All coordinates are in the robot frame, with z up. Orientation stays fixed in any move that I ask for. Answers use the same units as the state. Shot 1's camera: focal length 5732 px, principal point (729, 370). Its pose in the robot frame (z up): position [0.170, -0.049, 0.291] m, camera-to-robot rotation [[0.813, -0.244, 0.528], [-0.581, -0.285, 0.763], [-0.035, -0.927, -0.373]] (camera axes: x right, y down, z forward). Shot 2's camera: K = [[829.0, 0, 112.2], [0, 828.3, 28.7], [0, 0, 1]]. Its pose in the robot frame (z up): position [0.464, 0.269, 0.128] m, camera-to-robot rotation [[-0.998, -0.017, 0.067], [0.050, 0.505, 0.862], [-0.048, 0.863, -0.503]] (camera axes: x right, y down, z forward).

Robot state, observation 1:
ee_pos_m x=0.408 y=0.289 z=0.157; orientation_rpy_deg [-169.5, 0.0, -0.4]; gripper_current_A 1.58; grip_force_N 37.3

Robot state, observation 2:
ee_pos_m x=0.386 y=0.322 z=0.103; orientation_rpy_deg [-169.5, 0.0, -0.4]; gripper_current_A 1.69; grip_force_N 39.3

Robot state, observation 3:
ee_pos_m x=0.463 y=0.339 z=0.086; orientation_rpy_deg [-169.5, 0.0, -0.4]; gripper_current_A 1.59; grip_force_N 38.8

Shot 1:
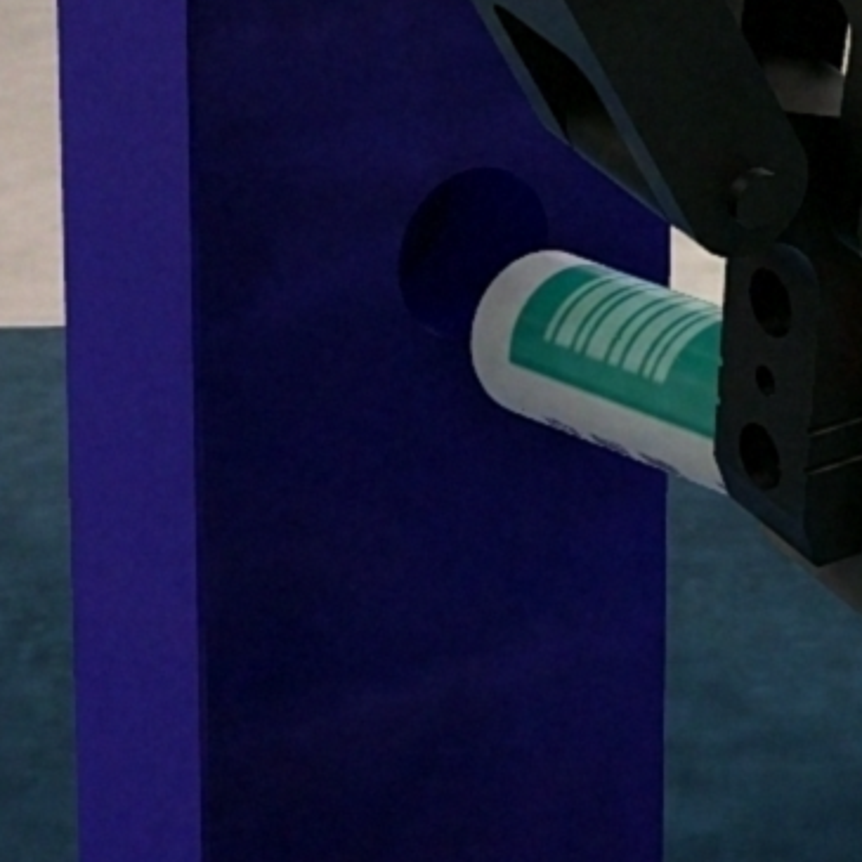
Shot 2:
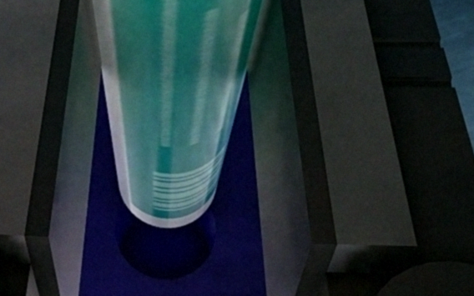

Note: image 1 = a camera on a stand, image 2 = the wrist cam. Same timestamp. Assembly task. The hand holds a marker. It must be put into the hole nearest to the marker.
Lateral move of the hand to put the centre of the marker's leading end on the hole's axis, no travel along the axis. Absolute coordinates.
x=0.463 y=0.339 z=0.091
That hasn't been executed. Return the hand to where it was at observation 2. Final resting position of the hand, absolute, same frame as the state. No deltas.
x=0.386 y=0.322 z=0.103
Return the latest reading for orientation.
[-169.5, 0.0, -0.4]
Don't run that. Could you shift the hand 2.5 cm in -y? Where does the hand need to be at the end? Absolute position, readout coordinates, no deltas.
x=0.463 y=0.314 z=0.086
